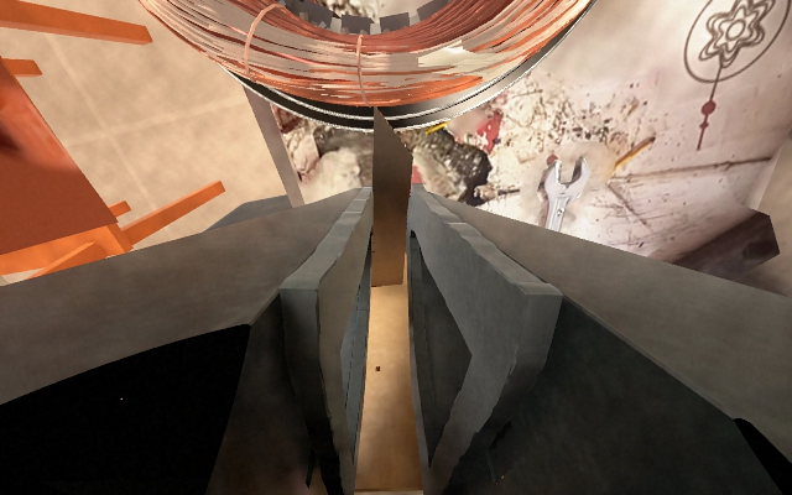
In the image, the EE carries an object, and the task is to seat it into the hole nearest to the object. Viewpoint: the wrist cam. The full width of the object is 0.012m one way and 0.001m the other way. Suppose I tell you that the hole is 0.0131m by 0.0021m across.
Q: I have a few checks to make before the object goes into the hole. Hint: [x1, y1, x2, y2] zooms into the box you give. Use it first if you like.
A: [260, 160, 420, 320]
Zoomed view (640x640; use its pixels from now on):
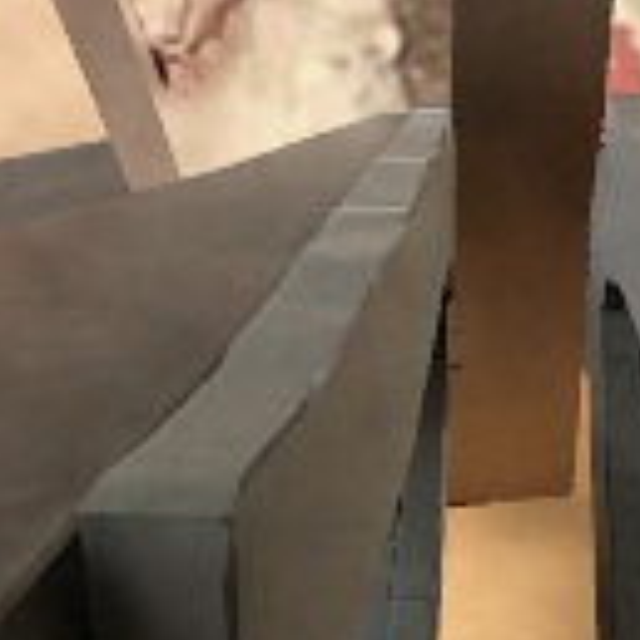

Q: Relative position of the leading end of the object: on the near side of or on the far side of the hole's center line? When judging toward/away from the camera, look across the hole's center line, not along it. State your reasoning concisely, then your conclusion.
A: Leading end at [507, 494], hole at [487, 495]
Gap along the axis ≈ 4.0 mm
Pushed straight in, it lands at [515, 520]
Its miss has a component of 32.2 px to the near side
Scale that way ≈ 8.18 px/mm
Offset = 32.2 / 8.18 = 3.9 mm
=> near side

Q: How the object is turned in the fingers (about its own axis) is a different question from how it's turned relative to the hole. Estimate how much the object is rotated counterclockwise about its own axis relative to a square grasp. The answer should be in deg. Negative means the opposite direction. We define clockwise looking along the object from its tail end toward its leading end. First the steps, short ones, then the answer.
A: Across its leading end, its midline runs from [441, 497] to [572, 492]
Square in the fingers, that would run from [441, 494] to [572, 495]
So it's rolled about 3° counterclockwise
=> 3

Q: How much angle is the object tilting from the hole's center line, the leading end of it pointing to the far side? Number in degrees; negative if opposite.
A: 7

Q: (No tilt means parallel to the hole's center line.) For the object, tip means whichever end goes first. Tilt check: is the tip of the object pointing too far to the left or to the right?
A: left

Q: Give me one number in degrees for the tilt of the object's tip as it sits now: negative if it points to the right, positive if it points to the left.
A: +10°

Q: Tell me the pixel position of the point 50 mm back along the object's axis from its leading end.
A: [518, 29]

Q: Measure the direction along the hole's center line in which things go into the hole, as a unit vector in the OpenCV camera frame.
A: [0.17, 0.70, 0.70]

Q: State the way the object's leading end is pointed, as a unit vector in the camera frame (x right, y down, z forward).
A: [-0.04, 0.66, 0.75]

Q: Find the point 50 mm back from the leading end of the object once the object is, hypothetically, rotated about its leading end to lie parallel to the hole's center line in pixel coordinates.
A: [356, 13]
